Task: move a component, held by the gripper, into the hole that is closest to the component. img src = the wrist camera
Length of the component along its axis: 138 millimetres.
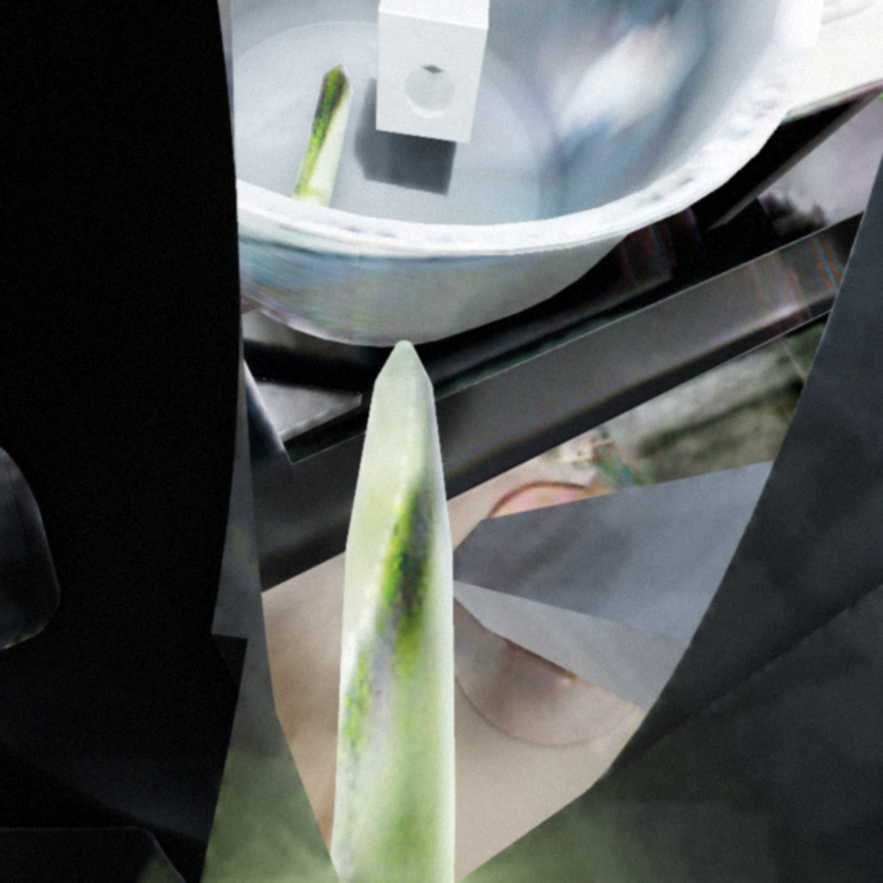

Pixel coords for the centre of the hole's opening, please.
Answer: [429, 92]
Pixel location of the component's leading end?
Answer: [404, 345]
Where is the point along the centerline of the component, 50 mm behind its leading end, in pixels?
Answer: [397, 530]
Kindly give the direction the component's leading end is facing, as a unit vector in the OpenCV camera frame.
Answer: [-0.01, -0.83, 0.55]
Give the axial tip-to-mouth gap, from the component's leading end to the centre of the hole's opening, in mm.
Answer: 119.5 mm
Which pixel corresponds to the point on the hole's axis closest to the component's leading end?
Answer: [397, 336]
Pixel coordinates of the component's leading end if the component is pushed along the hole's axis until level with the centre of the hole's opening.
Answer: [434, 102]
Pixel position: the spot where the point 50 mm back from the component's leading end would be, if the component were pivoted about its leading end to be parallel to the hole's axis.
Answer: [381, 531]
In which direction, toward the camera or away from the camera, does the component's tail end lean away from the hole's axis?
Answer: toward
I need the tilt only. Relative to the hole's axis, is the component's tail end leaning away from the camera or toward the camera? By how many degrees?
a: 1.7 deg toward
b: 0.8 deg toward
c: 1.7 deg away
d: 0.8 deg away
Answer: a
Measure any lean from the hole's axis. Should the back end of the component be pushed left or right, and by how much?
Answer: Left, 3.5°
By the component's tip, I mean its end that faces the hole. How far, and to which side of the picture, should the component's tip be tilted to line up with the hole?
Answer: 3.5° to the right
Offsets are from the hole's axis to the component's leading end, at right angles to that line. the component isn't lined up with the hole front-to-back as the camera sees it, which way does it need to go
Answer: forward, toward the camera
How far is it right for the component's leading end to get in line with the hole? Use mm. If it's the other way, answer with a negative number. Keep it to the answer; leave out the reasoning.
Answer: -2.1
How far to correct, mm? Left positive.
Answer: 2.1 mm
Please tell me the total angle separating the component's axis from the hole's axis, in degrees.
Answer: 3.9 deg
